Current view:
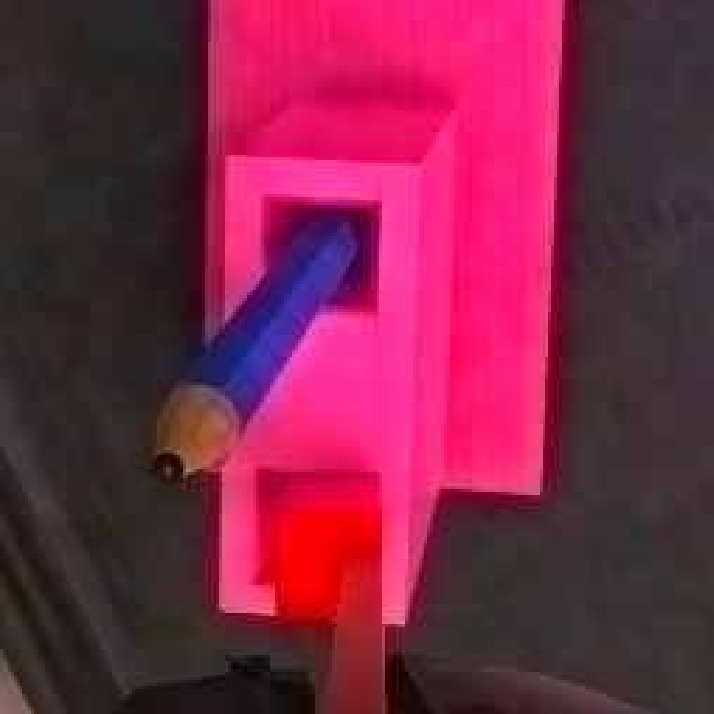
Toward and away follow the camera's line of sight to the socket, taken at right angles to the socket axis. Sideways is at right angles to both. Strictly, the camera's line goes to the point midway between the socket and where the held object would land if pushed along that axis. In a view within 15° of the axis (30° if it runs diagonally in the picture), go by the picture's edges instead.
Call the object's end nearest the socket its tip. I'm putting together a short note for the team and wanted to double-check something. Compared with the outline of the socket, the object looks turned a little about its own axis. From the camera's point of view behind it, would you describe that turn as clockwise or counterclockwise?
Counterclockwise
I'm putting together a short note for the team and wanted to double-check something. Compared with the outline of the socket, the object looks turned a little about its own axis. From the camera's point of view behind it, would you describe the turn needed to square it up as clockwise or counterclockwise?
Clockwise
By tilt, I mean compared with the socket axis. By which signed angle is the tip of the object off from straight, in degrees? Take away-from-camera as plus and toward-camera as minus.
+16°
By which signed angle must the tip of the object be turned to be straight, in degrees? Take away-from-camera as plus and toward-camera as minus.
-16°
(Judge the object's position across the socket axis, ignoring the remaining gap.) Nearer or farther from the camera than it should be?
nearer
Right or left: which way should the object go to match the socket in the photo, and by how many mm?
Left, 3 mm
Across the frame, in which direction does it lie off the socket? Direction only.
right
